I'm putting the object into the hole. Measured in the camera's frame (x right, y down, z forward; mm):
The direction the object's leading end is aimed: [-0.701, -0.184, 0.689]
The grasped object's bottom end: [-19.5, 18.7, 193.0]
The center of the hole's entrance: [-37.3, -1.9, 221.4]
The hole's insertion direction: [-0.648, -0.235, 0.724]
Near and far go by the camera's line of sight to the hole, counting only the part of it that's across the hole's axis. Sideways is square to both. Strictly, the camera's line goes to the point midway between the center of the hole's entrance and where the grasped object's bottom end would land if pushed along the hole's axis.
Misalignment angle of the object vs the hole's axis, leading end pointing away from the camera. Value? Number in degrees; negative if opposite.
-2
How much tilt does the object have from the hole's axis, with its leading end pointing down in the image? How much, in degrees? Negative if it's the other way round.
4
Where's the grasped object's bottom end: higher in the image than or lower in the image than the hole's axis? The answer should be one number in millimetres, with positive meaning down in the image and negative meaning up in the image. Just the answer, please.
13.5
